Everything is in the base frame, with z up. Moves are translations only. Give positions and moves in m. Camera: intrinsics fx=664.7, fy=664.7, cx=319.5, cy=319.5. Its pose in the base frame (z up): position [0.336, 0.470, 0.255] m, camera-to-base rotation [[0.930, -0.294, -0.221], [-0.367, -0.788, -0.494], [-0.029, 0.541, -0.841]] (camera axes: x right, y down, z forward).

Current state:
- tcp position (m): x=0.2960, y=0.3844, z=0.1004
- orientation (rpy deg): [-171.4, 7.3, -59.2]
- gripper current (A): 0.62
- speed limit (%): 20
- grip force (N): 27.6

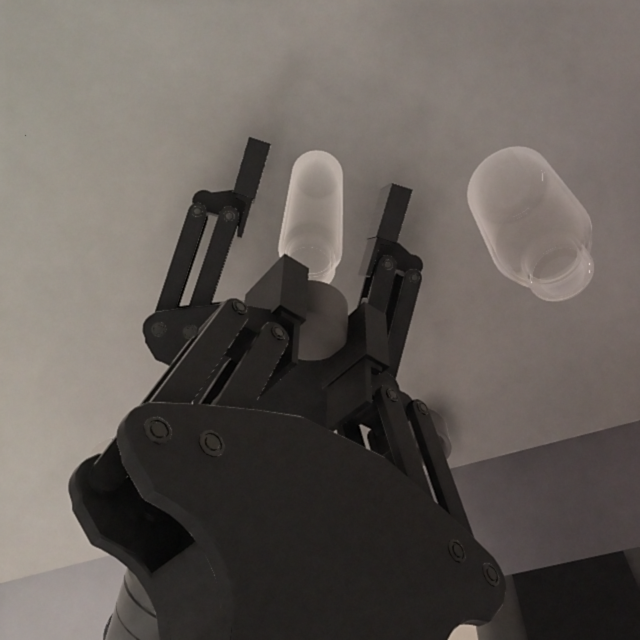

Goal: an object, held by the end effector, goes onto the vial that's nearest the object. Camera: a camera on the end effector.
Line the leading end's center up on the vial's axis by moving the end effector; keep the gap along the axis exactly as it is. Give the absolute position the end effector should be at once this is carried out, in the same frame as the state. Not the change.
x=0.2948, y=0.3859, z=0.1004
